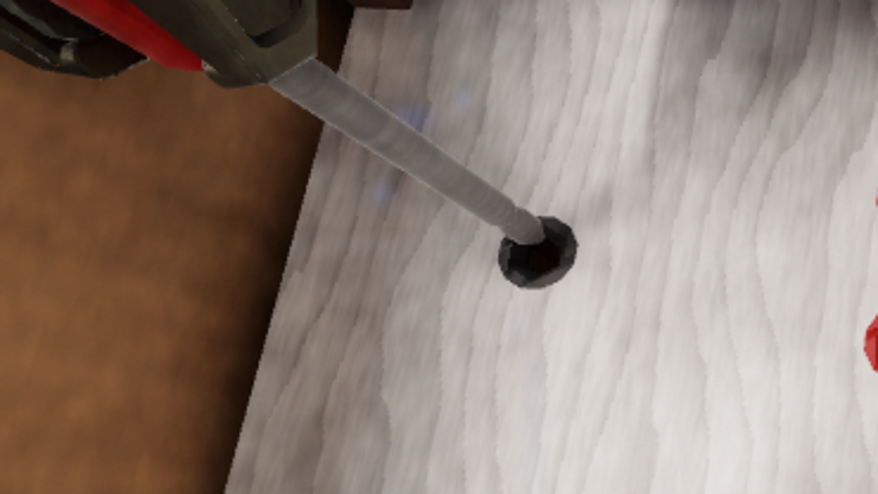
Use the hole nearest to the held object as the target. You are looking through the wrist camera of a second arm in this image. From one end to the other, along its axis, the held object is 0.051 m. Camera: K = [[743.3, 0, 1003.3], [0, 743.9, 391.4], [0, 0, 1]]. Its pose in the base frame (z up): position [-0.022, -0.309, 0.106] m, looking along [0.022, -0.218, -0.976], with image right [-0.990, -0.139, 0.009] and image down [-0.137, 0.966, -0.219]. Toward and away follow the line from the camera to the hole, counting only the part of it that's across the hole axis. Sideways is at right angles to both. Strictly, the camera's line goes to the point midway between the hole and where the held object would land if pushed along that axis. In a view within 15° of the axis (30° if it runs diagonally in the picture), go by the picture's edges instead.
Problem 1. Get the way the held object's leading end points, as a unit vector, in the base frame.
[0.00, -0.02, -1.00]
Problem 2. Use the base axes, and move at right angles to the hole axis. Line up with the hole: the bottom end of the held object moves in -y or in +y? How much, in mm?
+y, 2 mm
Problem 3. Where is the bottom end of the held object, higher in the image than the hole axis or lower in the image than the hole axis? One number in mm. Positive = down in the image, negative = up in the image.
-2
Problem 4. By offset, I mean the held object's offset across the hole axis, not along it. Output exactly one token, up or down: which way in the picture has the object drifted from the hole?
up
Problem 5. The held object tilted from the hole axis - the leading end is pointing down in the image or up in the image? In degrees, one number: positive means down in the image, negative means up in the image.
-1
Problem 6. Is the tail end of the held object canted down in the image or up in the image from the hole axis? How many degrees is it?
down, 1°
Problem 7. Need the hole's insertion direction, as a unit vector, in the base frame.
[0.00, 0.00, -1.00]
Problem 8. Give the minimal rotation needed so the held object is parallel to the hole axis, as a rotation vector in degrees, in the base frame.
[1, 0, 0]
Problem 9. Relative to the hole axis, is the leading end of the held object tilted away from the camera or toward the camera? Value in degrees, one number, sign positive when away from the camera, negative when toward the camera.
1
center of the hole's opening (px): (537, 252)
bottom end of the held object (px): (538, 237)
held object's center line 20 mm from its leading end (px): (420, 157)
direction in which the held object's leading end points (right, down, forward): [-0.01, 0.20, 0.98]
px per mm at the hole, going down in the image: 8.0
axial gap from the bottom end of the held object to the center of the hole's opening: 1 mm
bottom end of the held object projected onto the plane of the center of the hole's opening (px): (543, 241)
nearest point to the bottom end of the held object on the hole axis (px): (533, 249)
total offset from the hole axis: 2 mm
